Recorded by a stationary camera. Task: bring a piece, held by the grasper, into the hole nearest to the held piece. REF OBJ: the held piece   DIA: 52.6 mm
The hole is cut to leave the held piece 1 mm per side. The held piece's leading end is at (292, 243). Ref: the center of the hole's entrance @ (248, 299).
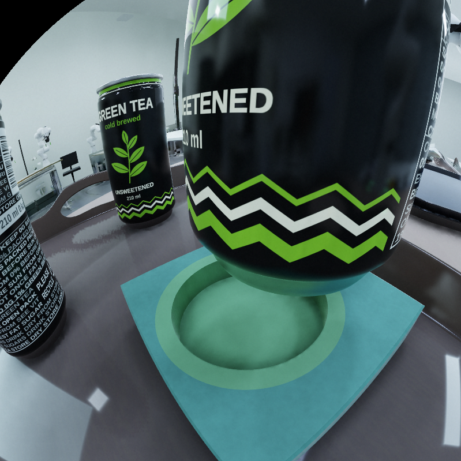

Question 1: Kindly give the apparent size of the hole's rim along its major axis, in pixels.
157 px

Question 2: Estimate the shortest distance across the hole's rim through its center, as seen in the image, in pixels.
114 px

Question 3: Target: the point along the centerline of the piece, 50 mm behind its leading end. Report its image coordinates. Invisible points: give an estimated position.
(315, 49)

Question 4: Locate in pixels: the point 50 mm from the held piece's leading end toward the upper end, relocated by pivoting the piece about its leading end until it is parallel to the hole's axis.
(305, 48)

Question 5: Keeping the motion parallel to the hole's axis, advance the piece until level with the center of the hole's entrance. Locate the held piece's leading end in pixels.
(288, 304)

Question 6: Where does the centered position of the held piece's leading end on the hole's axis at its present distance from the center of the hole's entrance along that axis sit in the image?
(244, 238)

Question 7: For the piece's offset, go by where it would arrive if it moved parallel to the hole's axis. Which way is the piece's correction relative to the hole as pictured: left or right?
Left

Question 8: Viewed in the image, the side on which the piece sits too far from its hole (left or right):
Right

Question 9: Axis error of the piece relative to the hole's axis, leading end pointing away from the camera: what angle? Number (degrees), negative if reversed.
0

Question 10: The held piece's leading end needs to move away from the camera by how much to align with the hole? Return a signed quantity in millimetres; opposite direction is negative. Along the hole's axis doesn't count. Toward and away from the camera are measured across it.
+2.8

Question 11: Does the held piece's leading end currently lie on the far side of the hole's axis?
No

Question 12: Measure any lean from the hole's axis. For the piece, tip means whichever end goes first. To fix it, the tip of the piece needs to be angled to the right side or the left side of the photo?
It needs to be angled to the right side.
